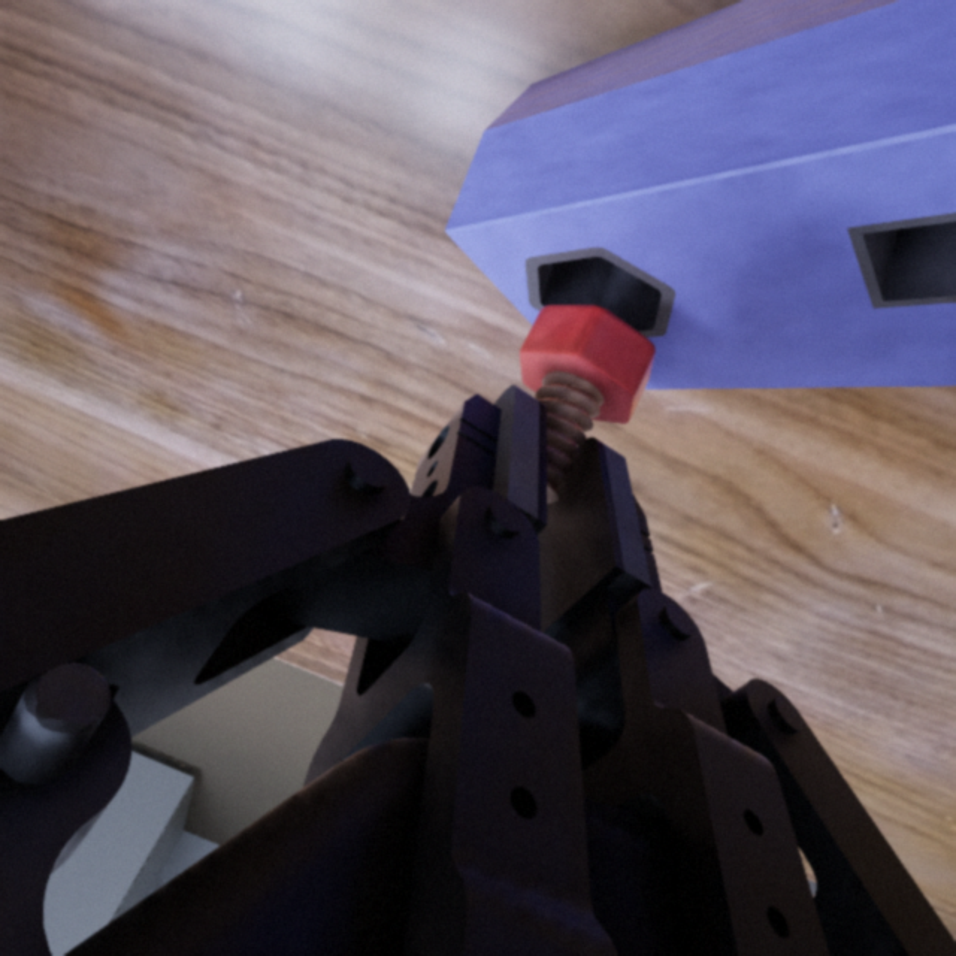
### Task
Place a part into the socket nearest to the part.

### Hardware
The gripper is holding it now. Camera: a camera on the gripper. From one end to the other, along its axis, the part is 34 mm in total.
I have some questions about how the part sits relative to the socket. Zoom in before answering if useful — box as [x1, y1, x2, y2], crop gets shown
[450, 200, 780, 530]
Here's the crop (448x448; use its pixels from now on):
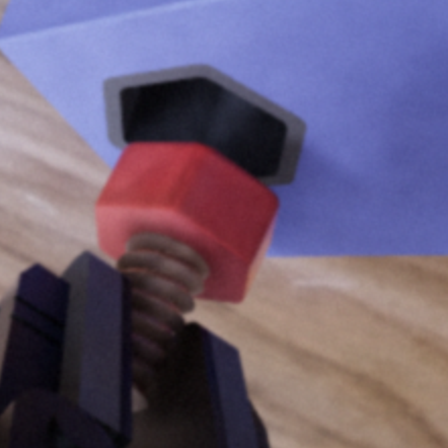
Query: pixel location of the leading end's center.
[203, 185]
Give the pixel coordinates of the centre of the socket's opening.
[200, 133]
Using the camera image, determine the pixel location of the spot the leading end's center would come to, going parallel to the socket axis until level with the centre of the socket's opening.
[218, 139]
